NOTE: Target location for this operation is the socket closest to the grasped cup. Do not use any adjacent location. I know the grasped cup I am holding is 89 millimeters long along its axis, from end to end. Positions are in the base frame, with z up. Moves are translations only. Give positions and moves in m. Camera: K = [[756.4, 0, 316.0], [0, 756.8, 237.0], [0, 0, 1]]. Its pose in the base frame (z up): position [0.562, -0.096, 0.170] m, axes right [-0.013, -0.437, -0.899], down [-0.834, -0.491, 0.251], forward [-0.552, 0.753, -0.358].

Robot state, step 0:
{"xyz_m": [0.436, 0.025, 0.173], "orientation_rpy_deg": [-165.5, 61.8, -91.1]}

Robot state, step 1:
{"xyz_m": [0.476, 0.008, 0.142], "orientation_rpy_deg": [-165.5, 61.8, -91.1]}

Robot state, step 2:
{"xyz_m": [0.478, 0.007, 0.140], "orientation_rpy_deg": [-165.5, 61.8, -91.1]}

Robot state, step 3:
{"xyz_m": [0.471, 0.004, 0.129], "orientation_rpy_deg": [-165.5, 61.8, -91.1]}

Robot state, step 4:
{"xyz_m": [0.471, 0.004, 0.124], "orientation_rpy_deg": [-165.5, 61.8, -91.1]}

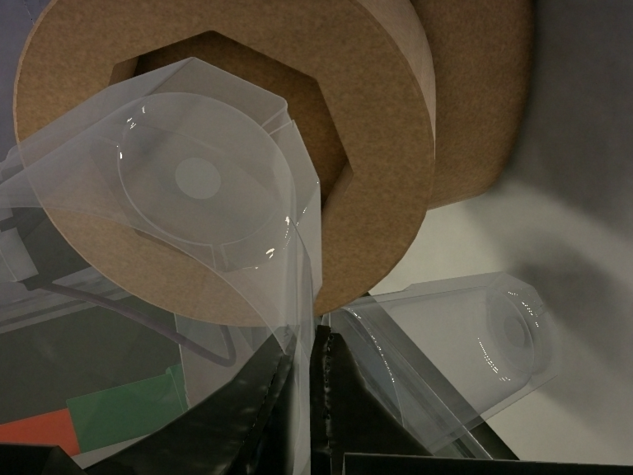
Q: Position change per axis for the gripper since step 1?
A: [-0.005, -0.004, -0.018]
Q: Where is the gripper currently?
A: [0.471, 0.004, 0.124]
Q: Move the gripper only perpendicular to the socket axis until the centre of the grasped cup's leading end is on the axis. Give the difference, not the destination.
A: [0.002, -0.003, -0.004]
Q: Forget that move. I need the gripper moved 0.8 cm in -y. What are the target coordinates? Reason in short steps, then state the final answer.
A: Now at [0.471, 0.004, 0.124]
Move by [0.000, -0.008, 0.000]
x: 0.471 + 0.000 = 0.471
y: 0.004 - 0.008 = -0.004
z: 0.124 + 0.000 = 0.124
So: [0.471, -0.004, 0.124]
